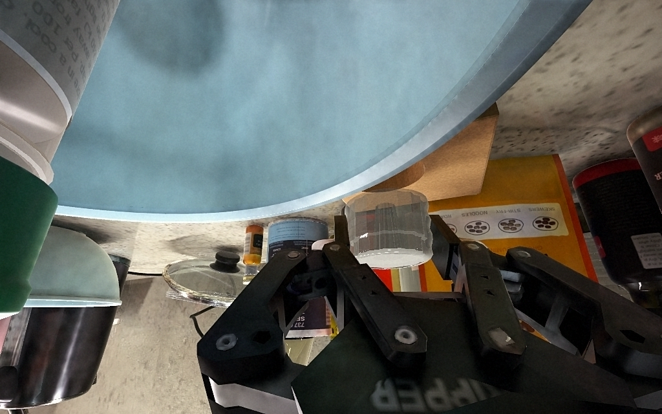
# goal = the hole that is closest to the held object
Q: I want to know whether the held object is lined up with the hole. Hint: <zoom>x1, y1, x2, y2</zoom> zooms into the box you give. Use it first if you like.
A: <zoom>310, 130, 470, 290</zoom>
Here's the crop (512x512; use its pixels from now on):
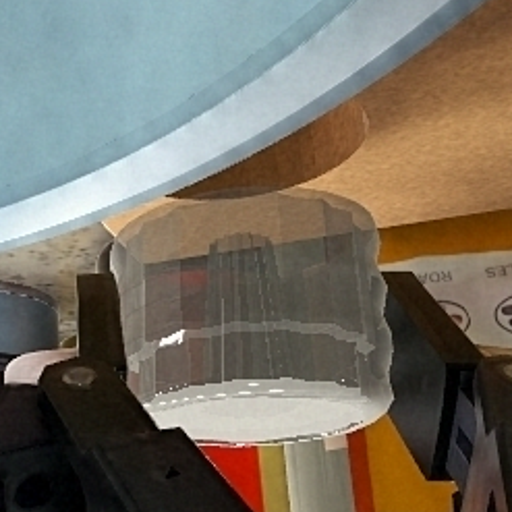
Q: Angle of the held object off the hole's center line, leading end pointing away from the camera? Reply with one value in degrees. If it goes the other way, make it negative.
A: 2
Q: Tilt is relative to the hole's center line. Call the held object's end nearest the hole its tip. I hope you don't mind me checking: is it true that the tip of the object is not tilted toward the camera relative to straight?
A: Yes
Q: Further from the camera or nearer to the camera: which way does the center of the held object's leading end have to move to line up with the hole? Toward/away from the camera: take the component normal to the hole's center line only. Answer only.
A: Nearer
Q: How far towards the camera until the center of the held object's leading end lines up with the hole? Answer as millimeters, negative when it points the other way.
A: 2.7
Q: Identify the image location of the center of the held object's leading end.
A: (240, 243)
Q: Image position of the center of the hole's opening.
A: (231, 146)
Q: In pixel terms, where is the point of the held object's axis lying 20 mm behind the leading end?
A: (248, 342)
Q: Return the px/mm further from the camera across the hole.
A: 2.3
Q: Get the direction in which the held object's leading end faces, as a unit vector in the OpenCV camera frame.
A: [0.00, -0.92, 0.40]
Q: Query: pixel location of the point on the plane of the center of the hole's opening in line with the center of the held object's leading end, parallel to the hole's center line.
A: (231, 152)
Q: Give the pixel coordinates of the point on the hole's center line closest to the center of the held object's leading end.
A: (240, 238)
